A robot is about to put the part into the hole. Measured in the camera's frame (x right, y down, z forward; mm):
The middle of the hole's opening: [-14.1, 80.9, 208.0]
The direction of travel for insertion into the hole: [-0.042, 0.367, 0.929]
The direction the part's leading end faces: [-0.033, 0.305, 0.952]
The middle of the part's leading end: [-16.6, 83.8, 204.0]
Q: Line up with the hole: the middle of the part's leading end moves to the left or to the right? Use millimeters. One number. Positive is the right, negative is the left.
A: 2.6

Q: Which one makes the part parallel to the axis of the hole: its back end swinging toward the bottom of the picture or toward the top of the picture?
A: Up

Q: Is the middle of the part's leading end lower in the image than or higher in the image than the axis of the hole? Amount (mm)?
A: Lower, 4.2 mm

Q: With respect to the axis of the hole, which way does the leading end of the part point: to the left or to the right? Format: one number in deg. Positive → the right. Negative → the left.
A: 0
